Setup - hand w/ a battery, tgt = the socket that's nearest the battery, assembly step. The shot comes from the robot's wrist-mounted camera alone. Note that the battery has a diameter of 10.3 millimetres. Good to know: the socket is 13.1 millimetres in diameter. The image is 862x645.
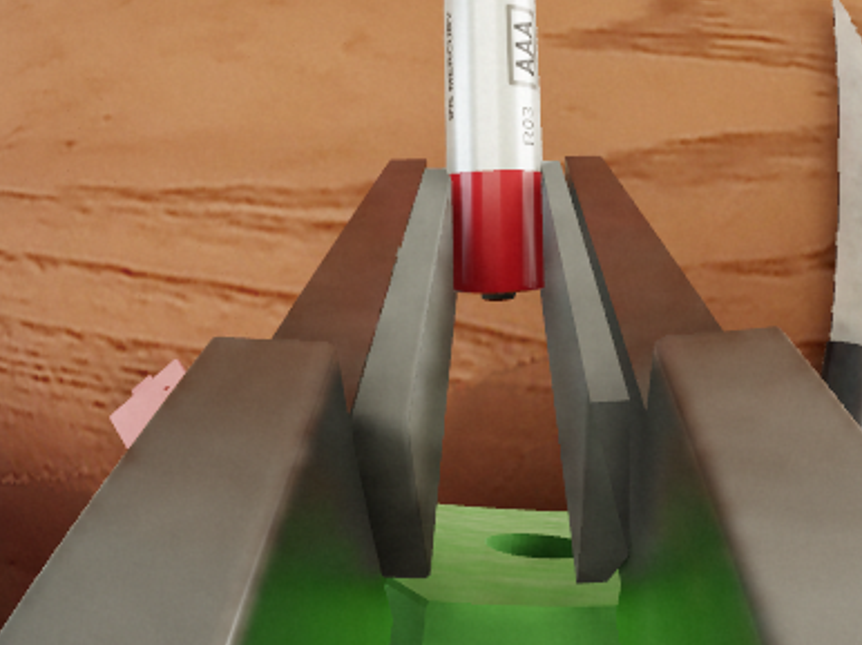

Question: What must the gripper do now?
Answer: Tilt the battery's rear end 6° right and 13° farther from the camera, pivoting on its leading end. Shift the battery 7.0 mm right and 11.9 mm farther from the camera. Then push it straight in.
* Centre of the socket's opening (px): [538, 545]
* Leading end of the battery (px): [498, 299]
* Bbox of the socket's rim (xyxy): [484, 533, 592, 558]
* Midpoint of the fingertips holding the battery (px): [496, 225]
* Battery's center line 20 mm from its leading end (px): [492, 113]
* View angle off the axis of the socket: 77°
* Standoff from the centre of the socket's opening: 28.8 mm
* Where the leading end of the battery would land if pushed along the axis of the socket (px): [473, 564]
